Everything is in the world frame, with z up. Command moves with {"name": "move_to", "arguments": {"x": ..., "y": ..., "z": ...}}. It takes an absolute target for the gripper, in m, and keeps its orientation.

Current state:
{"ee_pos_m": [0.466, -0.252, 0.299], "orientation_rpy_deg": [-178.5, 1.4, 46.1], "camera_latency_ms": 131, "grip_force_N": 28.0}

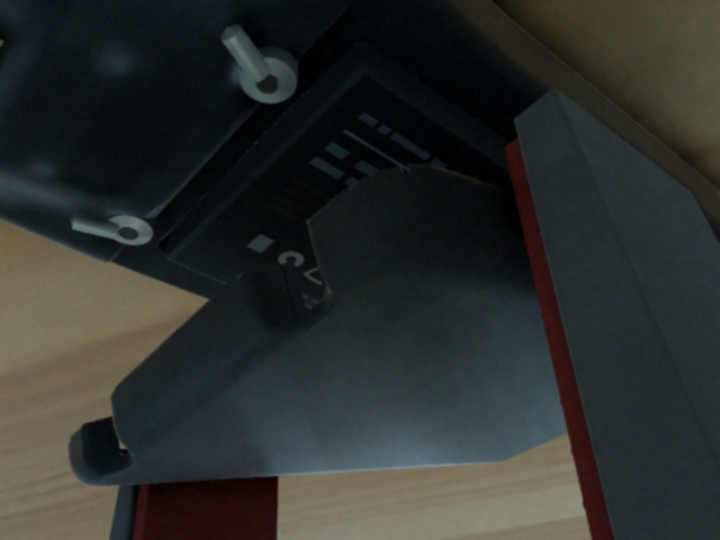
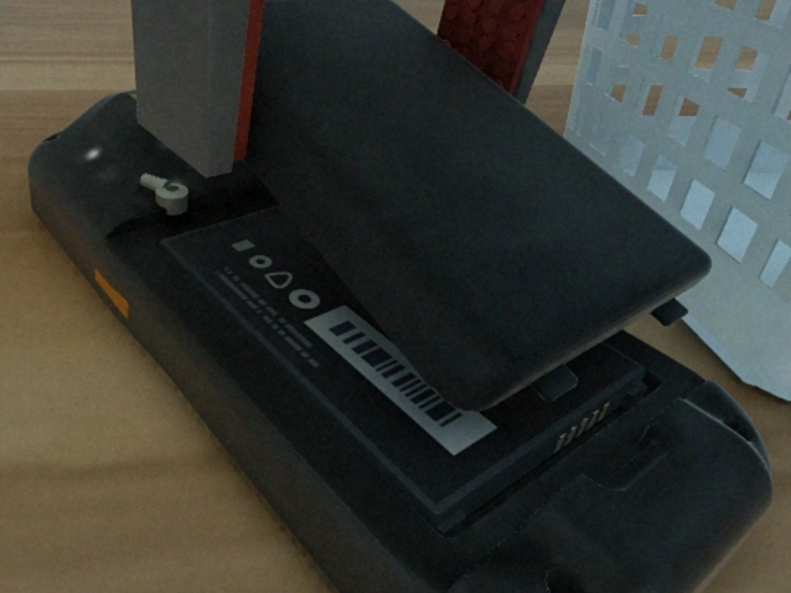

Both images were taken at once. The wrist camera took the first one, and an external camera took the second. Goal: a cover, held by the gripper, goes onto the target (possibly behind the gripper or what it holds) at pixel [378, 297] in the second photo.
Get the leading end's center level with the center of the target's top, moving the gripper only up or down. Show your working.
Now at [0.466, -0.252, 0.299]
Move by [0.000, 0.000, -0.024]
x: 0.466 + 0.000 = 0.466
y: -0.252 + 0.000 = -0.252
z: 0.299 - 0.024 = 0.275
Answer: {"name": "move_to", "arguments": {"x": 0.466, "y": -0.252, "z": 0.275}}
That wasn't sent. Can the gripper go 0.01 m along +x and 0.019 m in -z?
{"name": "move_to", "arguments": {"x": 0.476, "y": -0.252, "z": 0.280}}
